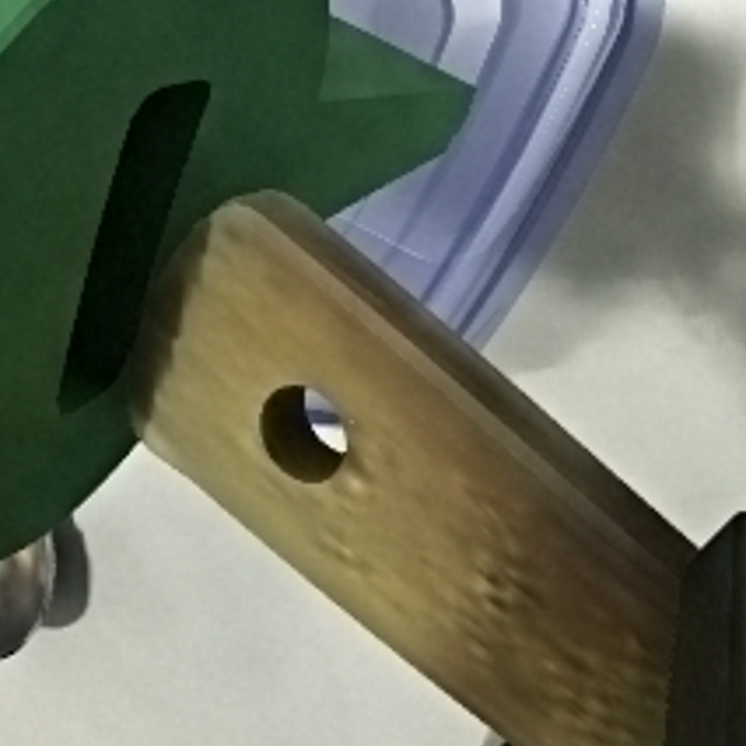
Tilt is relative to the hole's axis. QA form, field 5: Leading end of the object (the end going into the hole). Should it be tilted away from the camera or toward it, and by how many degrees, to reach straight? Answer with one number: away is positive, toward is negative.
-2°
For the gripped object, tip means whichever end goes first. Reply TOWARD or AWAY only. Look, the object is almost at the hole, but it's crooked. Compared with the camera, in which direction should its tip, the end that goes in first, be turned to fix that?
TOWARD
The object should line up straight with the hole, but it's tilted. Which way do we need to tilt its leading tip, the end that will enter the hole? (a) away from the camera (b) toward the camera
b
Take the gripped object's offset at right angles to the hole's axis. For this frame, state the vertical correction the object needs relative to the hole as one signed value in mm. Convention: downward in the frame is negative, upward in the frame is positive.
+0.7 mm
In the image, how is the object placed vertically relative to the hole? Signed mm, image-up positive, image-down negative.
-0.7 mm
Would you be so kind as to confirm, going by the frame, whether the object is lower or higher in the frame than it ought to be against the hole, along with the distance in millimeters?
Lower, 0.7 mm
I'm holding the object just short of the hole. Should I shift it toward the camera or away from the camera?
I should shift it toward the camera.
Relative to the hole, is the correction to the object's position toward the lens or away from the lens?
Toward the lens
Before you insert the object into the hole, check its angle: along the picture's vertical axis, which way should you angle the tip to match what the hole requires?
Down
